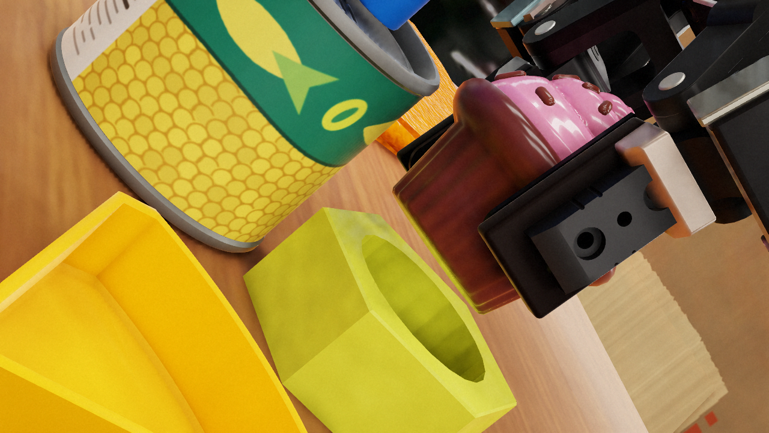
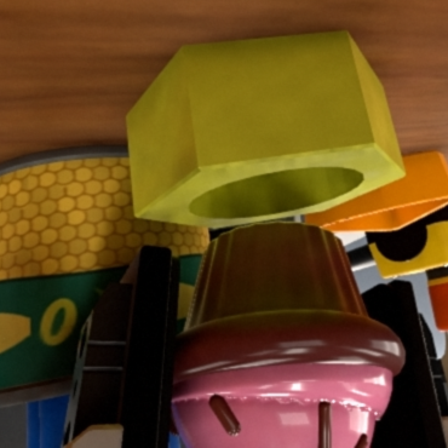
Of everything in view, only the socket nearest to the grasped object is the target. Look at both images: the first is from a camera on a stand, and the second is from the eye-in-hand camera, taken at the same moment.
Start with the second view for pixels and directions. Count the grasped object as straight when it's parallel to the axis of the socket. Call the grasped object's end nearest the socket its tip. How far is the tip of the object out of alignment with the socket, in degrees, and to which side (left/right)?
6 degrees, right
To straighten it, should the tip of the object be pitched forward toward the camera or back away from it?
The tip should be pitched forward toward the camera.
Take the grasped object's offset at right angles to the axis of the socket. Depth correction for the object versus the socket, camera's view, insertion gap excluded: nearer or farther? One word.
nearer
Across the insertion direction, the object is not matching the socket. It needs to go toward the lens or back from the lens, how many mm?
Toward the lens, 9 mm.
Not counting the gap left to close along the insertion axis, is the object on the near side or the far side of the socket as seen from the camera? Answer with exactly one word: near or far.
far
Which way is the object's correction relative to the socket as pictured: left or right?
Right
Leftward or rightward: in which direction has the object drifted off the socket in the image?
Leftward
